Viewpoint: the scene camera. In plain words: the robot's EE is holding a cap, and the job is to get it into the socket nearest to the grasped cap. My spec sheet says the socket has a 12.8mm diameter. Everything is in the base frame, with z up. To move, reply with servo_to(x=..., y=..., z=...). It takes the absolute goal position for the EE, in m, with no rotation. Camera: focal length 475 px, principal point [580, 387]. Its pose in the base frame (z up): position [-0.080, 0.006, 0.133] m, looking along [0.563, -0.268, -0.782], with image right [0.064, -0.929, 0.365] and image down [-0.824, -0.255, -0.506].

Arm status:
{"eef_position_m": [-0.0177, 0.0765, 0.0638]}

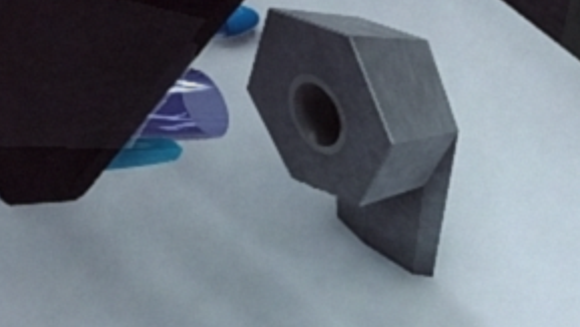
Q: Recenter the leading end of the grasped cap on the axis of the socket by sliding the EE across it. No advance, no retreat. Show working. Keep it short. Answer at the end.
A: Now at [-0.0177, 0.0765, 0.0638]
Move by [-0.0031, -0.0073, 0.0008]
x: -0.0177 - 0.0031 = -0.0208
y: 0.0765 - 0.0073 = 0.0692
z: 0.0638 + 0.0008 = 0.0646
So: servo_to(x=-0.0208, y=0.0692, z=0.0646)

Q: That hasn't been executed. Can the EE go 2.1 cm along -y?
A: servo_to(x=-0.0177, y=0.0555, z=0.0638)
